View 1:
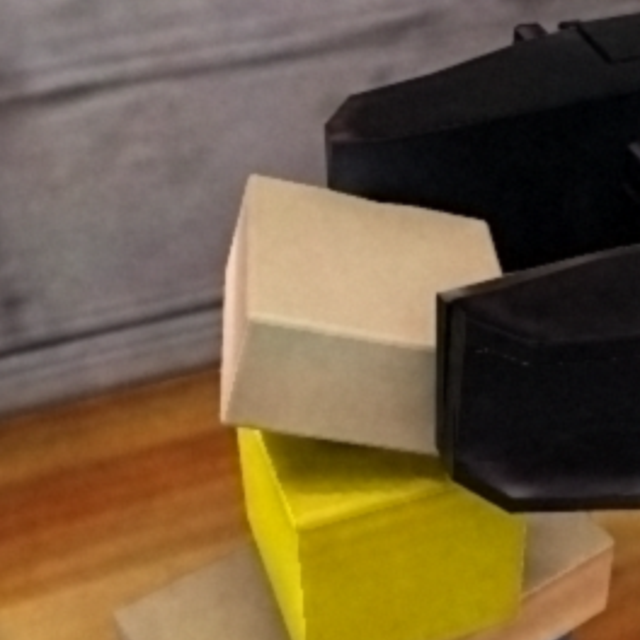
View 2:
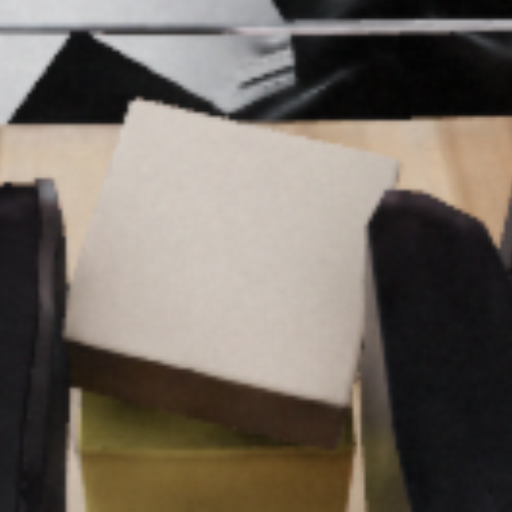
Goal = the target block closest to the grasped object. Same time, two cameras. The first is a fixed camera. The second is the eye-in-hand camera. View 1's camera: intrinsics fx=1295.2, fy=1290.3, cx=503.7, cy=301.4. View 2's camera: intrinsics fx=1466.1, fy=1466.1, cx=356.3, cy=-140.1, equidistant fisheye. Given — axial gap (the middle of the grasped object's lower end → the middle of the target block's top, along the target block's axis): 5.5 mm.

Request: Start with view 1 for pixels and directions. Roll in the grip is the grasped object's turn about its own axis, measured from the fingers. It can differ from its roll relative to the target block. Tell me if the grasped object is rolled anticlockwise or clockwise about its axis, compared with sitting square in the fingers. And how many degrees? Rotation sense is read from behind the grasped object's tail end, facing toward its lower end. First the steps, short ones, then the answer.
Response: Across its lower end, its midline runs from (221, 343) to (471, 384)
Square in the fingers, that would run from (224, 363) to (463, 365)
So it's rolled about 14° clockwise
So: clockwise, 14°

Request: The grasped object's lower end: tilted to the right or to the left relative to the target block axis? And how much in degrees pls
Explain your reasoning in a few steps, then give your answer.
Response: Lower end at (349, 364)
10 mm back along its center line: (372, 292)
If it were straight, that would be at (346, 295)
The difference has a component of 25.5 px to the right
At about 9.2 px/mm, that's 25.5 / 9.2 = 2.8 mm
Its tail end leans asin(2.8 / 10) = 16° that way, so its lower end points to the left
So: left, 16°

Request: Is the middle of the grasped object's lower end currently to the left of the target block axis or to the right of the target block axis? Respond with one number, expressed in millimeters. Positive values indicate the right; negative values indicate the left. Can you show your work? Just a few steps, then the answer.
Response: Lower end at (349, 364), target block at (374, 404)
Gap along the axis ≈ 5.5 mm
Pushed straight on, it lands at (351, 400)
Its miss has a component of 22.4 px to the left
Scale that way ≈ 8.67 px/mm
Offset = 22.4 / 8.67 = 2.6 mm
So: -2.6

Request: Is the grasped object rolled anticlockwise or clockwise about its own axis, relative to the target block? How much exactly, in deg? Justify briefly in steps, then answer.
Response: Across its lower end, its midline runs from (221, 343) to (471, 384)
Matched to the target block, that would run from (225, 364) to (463, 364)
So it's rolled about 15° clockwise
So: clockwise, 15°

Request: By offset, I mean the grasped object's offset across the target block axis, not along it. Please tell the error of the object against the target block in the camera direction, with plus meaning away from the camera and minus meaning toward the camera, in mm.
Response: +1.0 mm
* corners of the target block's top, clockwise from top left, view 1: (225, 355), (440, 305), (535, 458), (292, 526)
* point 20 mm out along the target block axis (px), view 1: (369, 266)
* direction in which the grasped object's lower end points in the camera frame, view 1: [-0.30, 0.82, 0.49]
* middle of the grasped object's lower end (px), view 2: (230, 301)
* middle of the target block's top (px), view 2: (214, 348)
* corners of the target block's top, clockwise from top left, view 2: (86, 256), (337, 256), (359, 447), (75, 449)
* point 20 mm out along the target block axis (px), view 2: (216, 224)
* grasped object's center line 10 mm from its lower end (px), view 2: (232, 262)
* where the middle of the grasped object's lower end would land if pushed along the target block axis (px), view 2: (229, 333)

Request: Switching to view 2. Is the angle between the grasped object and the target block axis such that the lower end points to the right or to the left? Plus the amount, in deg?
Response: left, 1°
